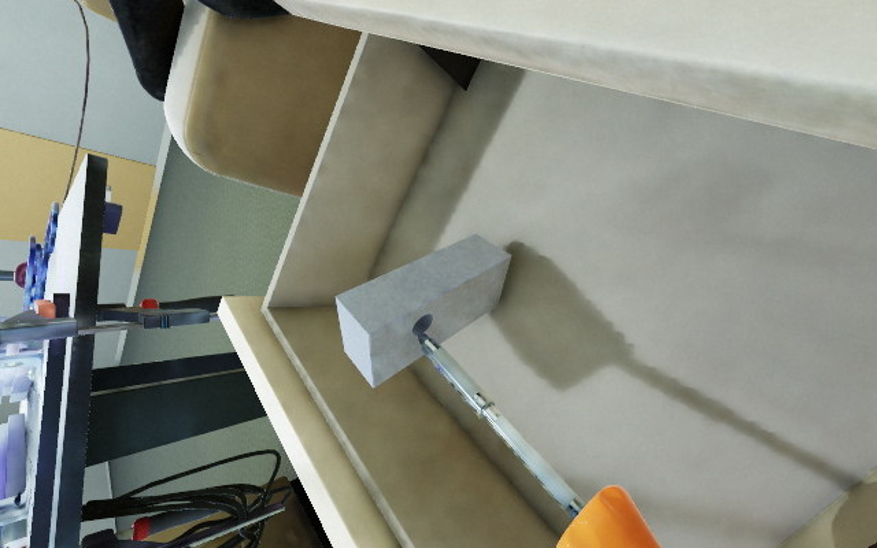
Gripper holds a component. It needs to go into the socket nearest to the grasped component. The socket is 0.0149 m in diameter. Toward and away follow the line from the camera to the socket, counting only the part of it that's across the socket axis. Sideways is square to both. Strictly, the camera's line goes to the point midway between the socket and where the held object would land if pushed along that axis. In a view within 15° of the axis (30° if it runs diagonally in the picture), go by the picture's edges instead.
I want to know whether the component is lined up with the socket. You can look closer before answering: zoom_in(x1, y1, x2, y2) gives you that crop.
zoom_in(340, 260, 480, 400)
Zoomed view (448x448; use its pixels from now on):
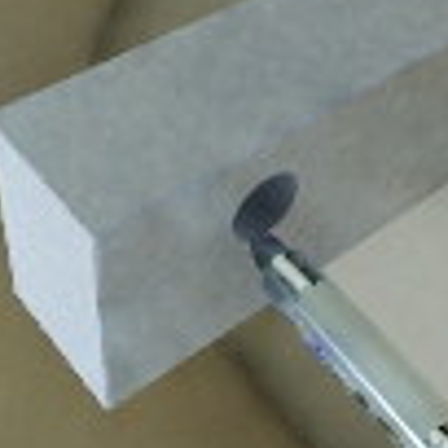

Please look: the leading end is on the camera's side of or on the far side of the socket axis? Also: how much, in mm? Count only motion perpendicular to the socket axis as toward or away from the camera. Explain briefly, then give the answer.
Leading end at (250,233), socket at (265,207)
Gap along the axis ≈ 2.6 mm
Pushed straight in, it lands at (240,224)
Its miss has a component of 6.5 px towards the camera
Scale that way ≈ 2.82 px/mm
Offset = 6.5 / 2.82 = 2.3 mm
Answer: camera's side, 2.3 mm

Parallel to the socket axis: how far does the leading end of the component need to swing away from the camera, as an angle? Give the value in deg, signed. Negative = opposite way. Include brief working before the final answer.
If it were straight, the component would be seen about 61° from end-on
It's seen about 49° from end-on
Its tail end leans 61 - 49 = 12° towards the camera, so its leading end points away from the camera
Answer: -12
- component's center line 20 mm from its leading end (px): (314,304)
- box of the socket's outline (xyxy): [232, 172, 297, 241]
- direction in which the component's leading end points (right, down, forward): [-0.55, -0.43, 0.72]
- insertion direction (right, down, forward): [-0.66, -0.52, 0.55]
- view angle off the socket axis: 61°
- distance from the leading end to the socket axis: 5.5 mm
